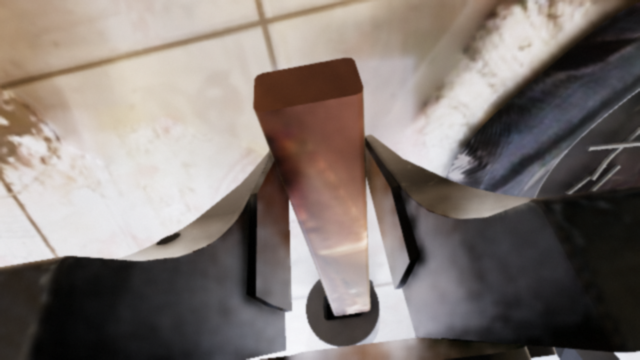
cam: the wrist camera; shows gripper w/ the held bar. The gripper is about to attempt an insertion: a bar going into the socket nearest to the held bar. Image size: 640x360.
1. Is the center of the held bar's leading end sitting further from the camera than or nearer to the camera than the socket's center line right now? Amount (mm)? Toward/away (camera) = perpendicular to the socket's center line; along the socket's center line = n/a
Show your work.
Leading end at (350, 301), socket at (341, 305)
Gap along the axis ≈ 1.0 mm
Pushed straight in, it lands at (350, 302)
Its miss has a component of 0.9 px further from the camera
Scale that way ≈ 1.06 px/mm
Offset = 0.9 / 1.06 = 0.8 mm
=> 0.8 mm further
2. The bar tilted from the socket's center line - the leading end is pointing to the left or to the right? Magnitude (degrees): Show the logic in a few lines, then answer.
Leading end at (350, 301)
50 mm back along its center line: (346, 284)
If it were straight, that would be at (345, 283)
The difference has a component of 1.2 px to the right
At about 1.18 px/mm, that's 1.2 / 1.18 = 1.0 mm
Its rear end leans asin(1.0 / 50) = 1° that way, so its leading end points to the left
=> 1° left
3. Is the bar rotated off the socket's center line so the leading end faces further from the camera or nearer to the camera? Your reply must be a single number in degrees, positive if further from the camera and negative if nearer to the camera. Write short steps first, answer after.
If it were straight, the bar would be seen about 17° from end-on
It's seen about 16° from end-on
Its rear end leans 17 - 16 = 1° nearer to the camera, so its leading end points further from the camera
=> 1
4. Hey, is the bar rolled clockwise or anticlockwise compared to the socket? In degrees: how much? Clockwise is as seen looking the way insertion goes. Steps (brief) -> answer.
Across its leading end, its midline runs from (332, 304) to (368, 298)
Matched to the socket, that would run from (332, 304) to (368, 299)
So it's rolled about 2° anticlockwise
=> 2° anticlockwise
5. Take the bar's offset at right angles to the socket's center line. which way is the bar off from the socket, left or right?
right
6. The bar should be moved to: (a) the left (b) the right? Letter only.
a
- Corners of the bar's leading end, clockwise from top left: (330, 293), (366, 287), (371, 310), (333, 316)
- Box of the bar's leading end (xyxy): [330, 287, 371, 316]
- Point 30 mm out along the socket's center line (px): (338, 295)
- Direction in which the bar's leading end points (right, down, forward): [0.14, 0.60, 0.79]
